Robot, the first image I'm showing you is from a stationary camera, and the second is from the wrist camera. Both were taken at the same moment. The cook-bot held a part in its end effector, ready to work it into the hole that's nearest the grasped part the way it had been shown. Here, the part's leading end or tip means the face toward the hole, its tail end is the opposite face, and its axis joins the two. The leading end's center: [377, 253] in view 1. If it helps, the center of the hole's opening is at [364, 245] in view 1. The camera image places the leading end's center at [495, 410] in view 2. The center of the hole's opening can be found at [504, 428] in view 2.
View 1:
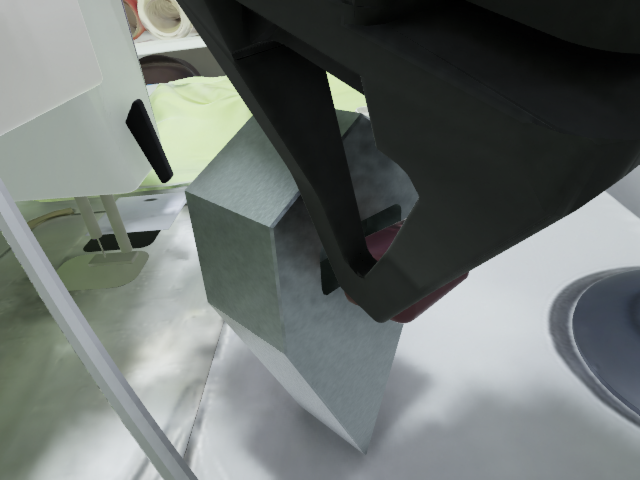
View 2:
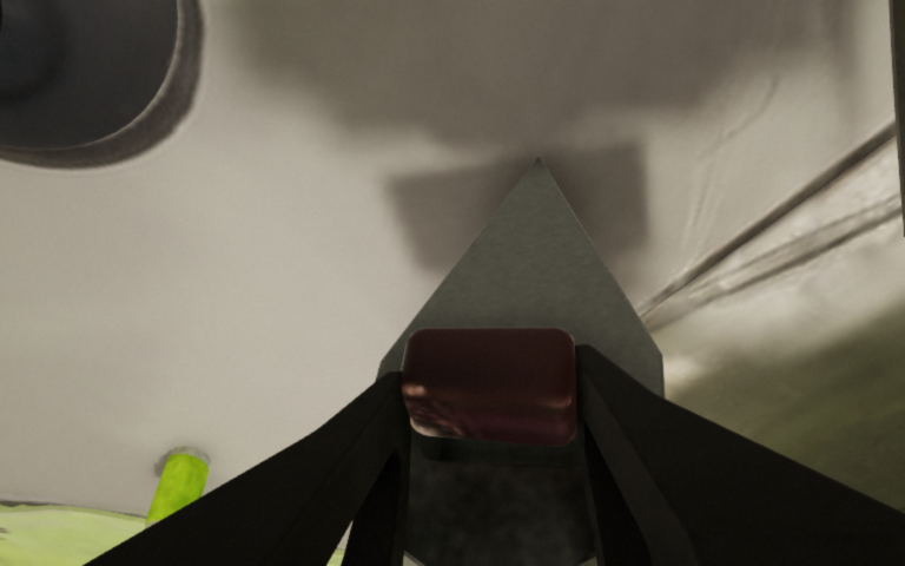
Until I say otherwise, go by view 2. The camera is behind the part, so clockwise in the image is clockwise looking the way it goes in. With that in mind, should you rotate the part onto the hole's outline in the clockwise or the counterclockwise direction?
Rotate it in the counterclockwise direction.
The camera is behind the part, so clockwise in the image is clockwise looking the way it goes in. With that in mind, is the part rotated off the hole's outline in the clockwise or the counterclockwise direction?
It's rotated off in the clockwise direction.
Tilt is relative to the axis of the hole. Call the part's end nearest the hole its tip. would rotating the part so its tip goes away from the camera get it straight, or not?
no
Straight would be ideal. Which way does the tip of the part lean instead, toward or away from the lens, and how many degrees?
Away from the lens, 10.0°
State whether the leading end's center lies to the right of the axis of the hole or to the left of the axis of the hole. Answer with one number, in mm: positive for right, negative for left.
-0.5
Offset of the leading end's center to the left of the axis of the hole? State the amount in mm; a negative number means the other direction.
0.5
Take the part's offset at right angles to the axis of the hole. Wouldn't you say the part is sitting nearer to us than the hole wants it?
No
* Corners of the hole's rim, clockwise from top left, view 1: [318, 243], [401, 198], [400, 247], [322, 298]
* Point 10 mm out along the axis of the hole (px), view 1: [394, 257]
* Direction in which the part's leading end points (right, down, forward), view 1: [-0.68, -0.15, 0.72]
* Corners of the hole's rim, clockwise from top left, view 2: [430, 394], [592, 393], [589, 466], [416, 463]
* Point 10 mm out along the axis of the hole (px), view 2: [494, 400]
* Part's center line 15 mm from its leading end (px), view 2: [480, 377]
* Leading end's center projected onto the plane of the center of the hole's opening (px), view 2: [499, 420]
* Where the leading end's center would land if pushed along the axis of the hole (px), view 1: [367, 249]
